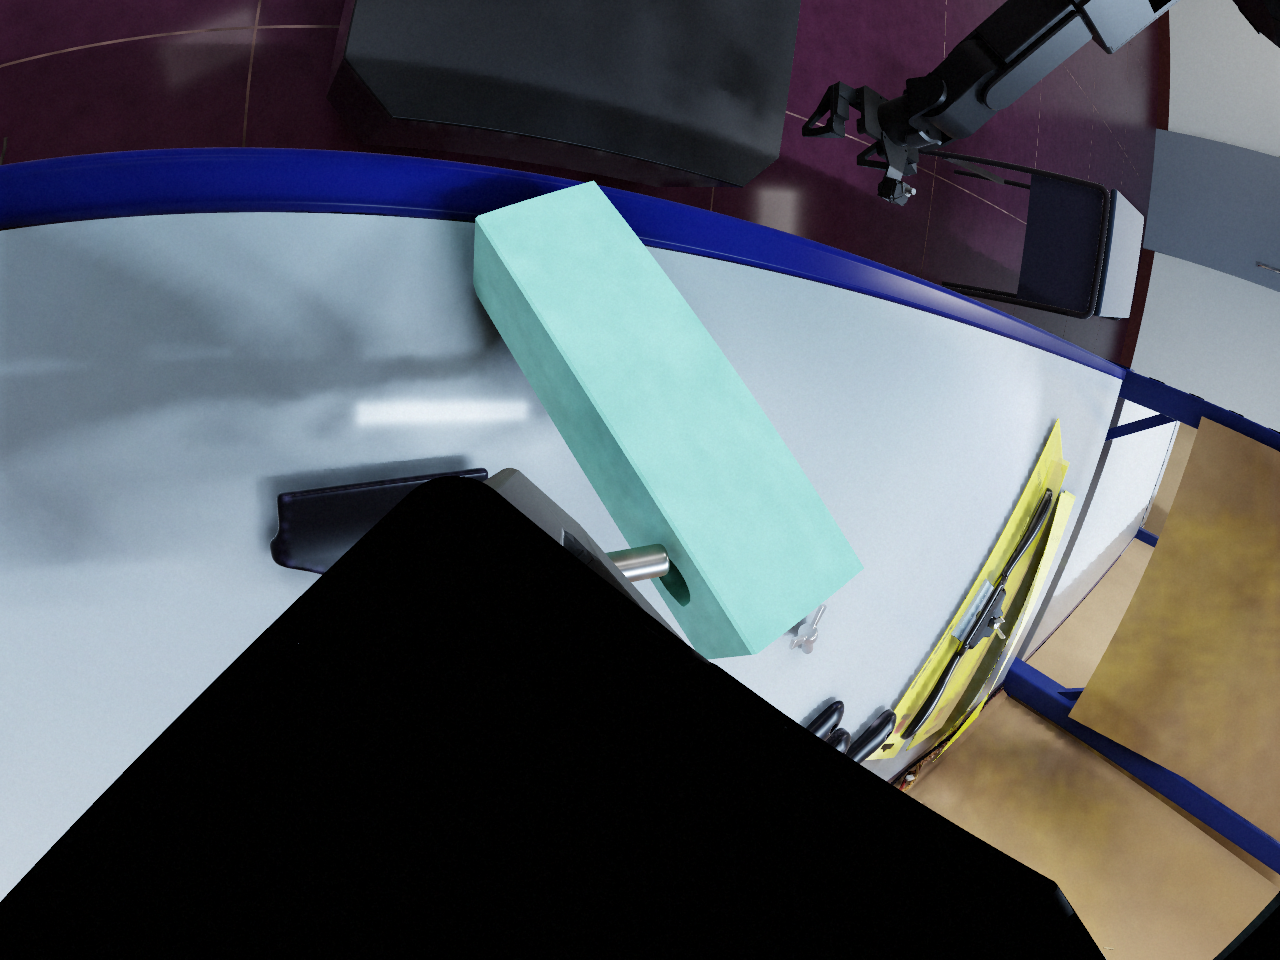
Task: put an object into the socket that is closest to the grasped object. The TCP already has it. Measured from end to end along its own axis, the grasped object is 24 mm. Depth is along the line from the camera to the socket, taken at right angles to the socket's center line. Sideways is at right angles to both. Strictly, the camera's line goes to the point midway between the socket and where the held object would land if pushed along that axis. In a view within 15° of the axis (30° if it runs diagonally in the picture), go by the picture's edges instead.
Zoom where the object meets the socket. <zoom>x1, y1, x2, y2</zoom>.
<zoom>550, 470, 720, 640</zoom>
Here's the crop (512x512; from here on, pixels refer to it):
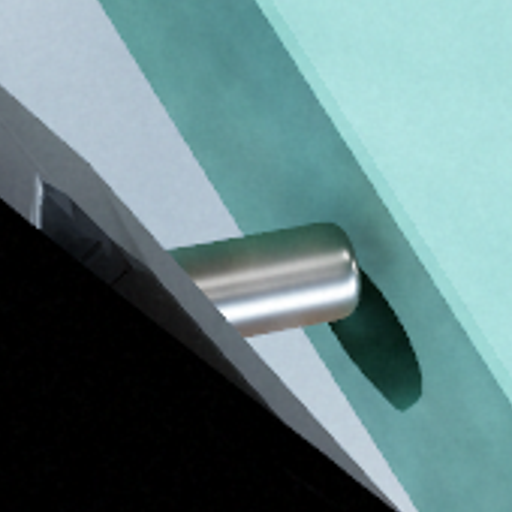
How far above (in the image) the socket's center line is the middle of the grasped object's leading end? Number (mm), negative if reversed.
+3.0
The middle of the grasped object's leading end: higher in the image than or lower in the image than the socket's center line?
higher
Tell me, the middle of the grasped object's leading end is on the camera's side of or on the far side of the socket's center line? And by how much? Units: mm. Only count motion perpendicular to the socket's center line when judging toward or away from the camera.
camera's side, 5.8 mm
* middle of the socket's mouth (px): (363, 325)
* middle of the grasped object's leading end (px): (345, 267)
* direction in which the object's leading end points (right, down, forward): [0.93, -0.13, 0.34]
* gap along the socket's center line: 1.2 mm
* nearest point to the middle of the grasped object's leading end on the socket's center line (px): (344, 337)
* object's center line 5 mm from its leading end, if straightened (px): (263, 318)
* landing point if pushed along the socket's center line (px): (365, 255)
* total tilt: 20 deg
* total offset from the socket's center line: 6.5 mm
